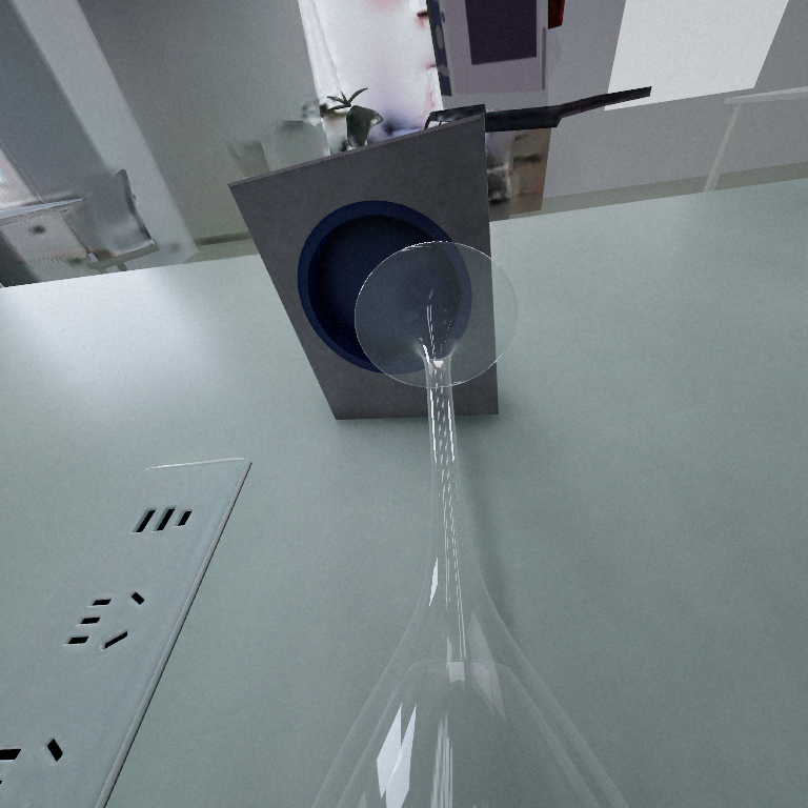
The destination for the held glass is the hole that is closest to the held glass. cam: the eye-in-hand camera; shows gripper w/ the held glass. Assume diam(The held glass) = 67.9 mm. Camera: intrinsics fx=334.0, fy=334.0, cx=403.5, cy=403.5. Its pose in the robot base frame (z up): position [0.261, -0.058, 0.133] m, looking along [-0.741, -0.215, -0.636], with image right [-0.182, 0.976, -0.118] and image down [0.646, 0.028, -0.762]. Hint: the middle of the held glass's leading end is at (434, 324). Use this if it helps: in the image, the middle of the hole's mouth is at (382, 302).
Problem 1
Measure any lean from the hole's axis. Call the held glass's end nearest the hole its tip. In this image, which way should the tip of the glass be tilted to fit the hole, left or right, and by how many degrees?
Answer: Right, 9 degrees
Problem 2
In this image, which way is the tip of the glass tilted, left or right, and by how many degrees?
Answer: Left, 9 degrees
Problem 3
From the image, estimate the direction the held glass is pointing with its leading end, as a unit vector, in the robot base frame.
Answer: [-0.99, -0.14, 0.08]
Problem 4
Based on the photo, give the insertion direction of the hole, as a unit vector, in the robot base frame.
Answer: [-1.00, 0.00, 0.00]
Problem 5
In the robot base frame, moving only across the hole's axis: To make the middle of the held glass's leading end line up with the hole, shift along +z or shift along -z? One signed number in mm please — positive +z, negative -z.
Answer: 7.5
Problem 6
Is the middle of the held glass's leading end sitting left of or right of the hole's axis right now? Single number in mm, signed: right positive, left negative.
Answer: 24.6
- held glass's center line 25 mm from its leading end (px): (436, 359)
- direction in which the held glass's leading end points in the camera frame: [0.03, -0.70, 0.71]
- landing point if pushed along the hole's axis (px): (436, 316)
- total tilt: 9°
